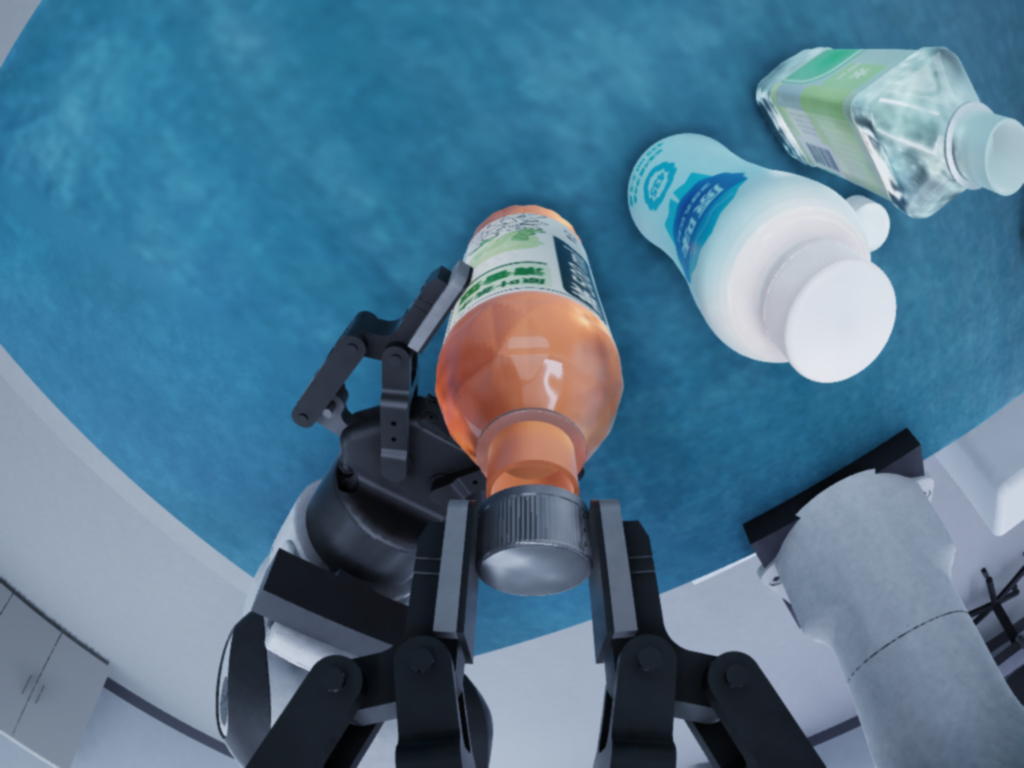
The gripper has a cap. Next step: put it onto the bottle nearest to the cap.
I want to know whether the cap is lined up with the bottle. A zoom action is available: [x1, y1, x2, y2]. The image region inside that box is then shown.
[440, 420, 650, 630]
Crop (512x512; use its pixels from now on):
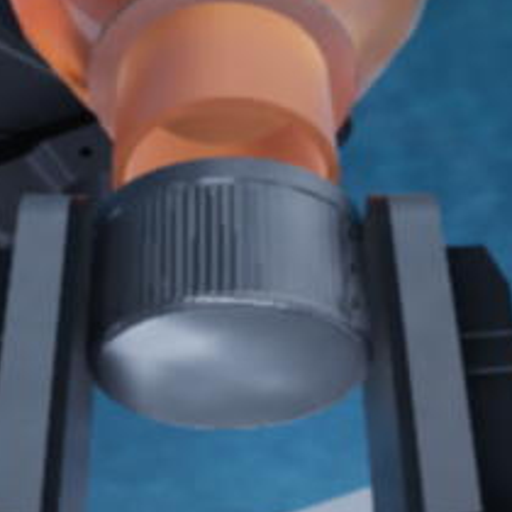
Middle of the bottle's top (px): (225, 183)
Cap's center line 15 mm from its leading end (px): (229, 355)
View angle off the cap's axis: 56°
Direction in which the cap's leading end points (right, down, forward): [0.01, -0.66, 0.75]
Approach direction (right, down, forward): [0.01, -0.54, 0.84]
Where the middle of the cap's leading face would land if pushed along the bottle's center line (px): (227, 217)
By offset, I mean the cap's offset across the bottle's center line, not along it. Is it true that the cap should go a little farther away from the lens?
No
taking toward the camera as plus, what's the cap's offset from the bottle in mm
-5.4 mm
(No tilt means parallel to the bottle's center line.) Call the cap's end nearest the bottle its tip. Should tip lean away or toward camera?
away
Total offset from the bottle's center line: 5.4 mm
